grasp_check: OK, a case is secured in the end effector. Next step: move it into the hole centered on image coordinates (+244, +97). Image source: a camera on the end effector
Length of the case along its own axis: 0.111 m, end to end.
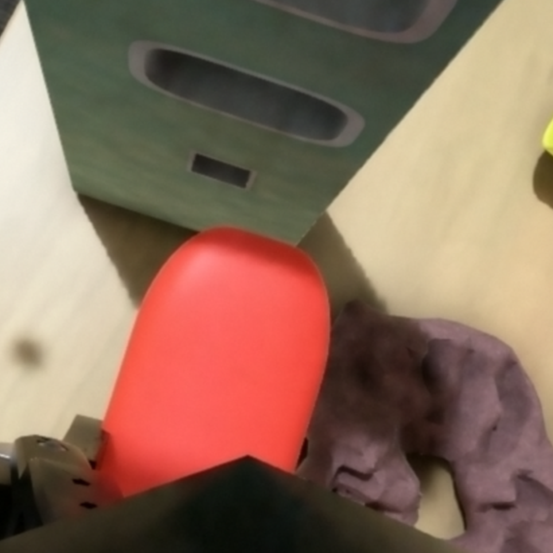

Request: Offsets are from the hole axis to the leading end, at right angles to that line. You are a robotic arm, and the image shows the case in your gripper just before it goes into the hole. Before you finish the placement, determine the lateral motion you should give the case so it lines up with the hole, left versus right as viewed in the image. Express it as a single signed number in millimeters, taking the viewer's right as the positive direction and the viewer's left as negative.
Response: -11.1 mm

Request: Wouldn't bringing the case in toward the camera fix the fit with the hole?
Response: Yes

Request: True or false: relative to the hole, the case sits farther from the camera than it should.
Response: True

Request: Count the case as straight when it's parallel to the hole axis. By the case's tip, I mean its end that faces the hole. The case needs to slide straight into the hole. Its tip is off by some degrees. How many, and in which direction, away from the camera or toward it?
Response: 13 degrees, toward the camera.

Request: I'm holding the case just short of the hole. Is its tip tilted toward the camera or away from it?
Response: Toward the camera.

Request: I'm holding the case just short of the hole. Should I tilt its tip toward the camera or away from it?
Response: Away from the camera.
